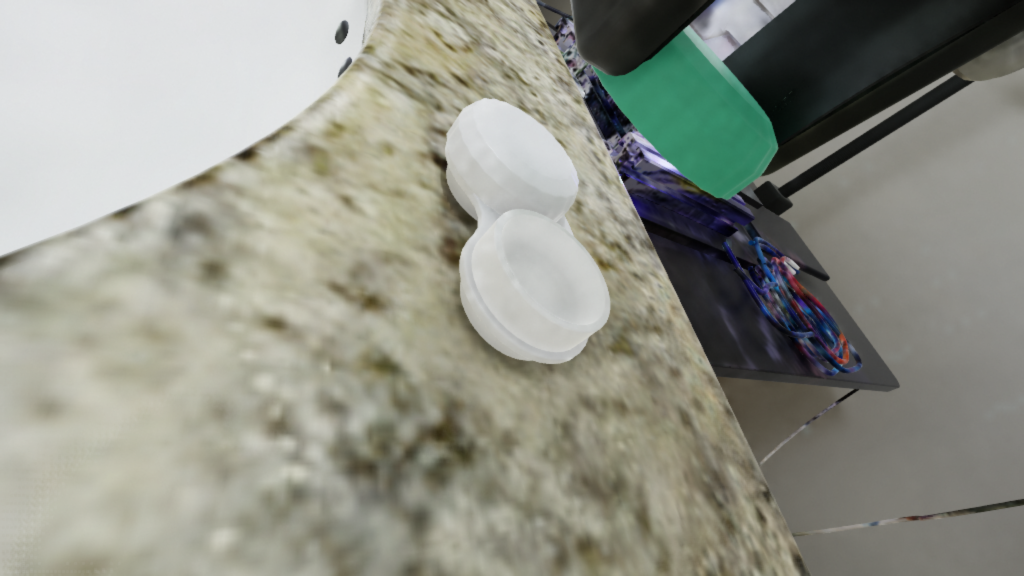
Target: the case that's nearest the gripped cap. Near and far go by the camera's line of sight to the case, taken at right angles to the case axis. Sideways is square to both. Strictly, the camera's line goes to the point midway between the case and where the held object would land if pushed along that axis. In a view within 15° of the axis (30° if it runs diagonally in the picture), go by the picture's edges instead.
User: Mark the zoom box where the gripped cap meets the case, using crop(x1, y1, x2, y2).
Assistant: crop(360, 56, 880, 576)
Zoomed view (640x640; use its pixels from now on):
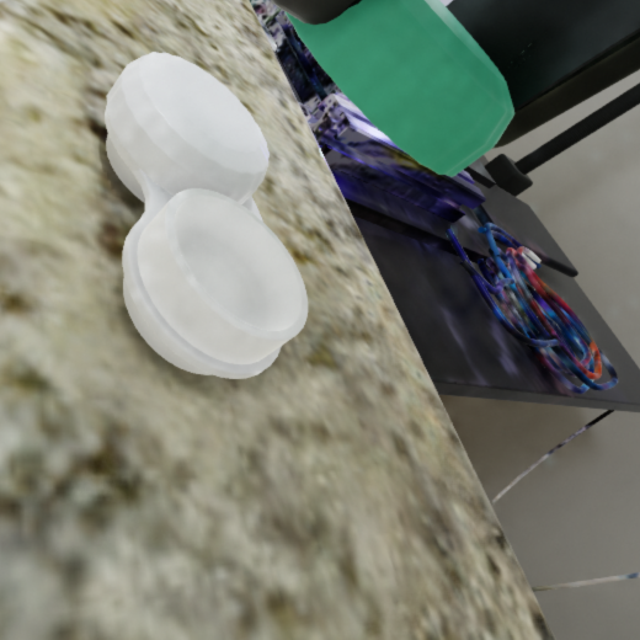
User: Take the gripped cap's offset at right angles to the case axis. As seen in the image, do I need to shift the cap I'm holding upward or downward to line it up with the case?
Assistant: downward
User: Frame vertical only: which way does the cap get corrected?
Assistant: Toward the bottom
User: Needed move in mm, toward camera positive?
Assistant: 5.9 mm
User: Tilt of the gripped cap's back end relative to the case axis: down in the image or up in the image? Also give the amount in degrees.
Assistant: 1° down
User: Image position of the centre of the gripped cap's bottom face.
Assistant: (370, 78)
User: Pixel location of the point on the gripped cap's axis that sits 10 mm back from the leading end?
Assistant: (439, 12)
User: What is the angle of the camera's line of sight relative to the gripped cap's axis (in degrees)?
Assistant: 80
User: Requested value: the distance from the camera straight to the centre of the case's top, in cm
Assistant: 8.3 cm
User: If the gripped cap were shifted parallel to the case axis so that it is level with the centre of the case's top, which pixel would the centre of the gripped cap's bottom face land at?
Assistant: (229, 217)
